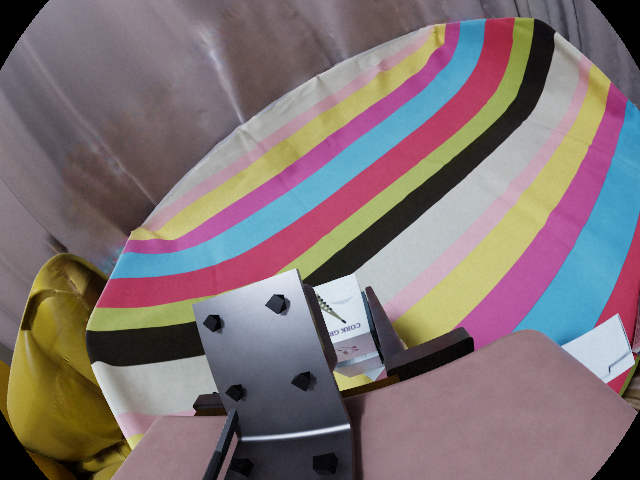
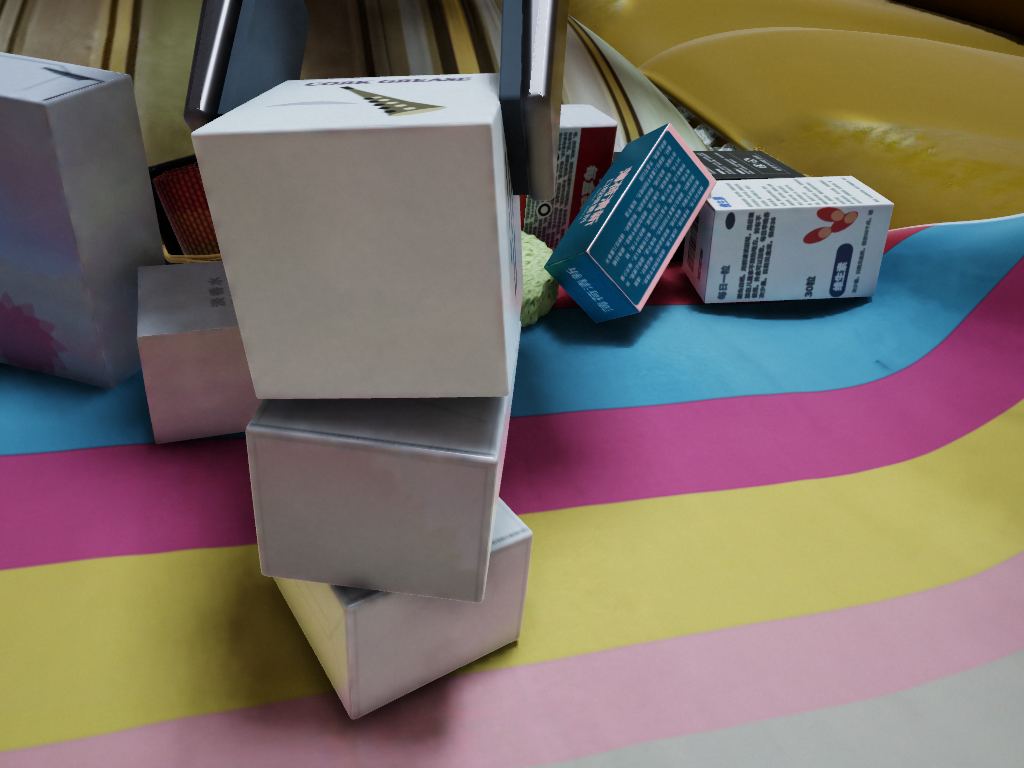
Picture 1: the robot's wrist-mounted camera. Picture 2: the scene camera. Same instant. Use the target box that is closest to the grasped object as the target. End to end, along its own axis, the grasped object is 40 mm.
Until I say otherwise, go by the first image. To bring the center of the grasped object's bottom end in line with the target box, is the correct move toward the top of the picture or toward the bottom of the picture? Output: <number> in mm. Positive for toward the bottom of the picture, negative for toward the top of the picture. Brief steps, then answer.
Leading end at (347, 332), target box at (350, 334)
Gap along the axis ≈ 5.2 mm
Pushed straight on, it lands at (350, 335)
Its miss has a component of 0.8 px toward the bottom of the picture
Scale that way ≈ 1.26 px/mm
Offset = 0.8 / 1.26 = 0.6 mm
Answer: -0.6

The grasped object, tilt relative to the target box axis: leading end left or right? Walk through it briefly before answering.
Leading end at (347, 332)
30 mm back along its center line: (335, 316)
If it were straight, that would be at (328, 316)
The difference has a component of 6.9 px right
At about 1.53 px/mm, that's 6.9 / 1.53 = 4.5 mm
Its back end leans asin(4.5 / 30) = 9° that way, so its leading end points left
Answer: left

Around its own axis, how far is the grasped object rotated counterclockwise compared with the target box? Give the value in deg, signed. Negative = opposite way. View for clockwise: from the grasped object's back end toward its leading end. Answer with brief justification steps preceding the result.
Across its leading end, its midline runs from (321, 340) to (374, 323)
Matched to the target box, that would run from (321, 340) to (374, 324)
So it's rolled about 1° counterclockwise
Answer: 1

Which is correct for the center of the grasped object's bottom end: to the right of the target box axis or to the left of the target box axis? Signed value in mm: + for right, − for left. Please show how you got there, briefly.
Leading end at (347, 332), target box at (350, 334)
Gap along the axis ≈ 5.2 mm
Pushed straight on, it lands at (350, 335)
Its miss has a component of 0.5 px left
Scale that way ≈ 1.32 px/mm
Offset = 0.5 / 1.32 = 0.4 mm
Answer: -0.4
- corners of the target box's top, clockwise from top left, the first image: (321, 317), (368, 298), (384, 353), (330, 370)
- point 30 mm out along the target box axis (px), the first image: (332, 318)
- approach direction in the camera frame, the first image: [0.47, 0.61, 0.64]
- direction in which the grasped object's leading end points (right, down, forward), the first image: [0.33, 0.63, 0.70]
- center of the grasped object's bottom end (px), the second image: (404, 339)
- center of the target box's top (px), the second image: (400, 366)
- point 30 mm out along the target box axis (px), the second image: (402, 203)
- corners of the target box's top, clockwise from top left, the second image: (323, 294), (522, 317), (502, 460), (240, 429)
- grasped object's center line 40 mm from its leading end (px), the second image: (370, 97)
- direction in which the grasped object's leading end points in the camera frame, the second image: [0.05, 0.86, 0.51]
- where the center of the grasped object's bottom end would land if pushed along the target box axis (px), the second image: (403, 364)
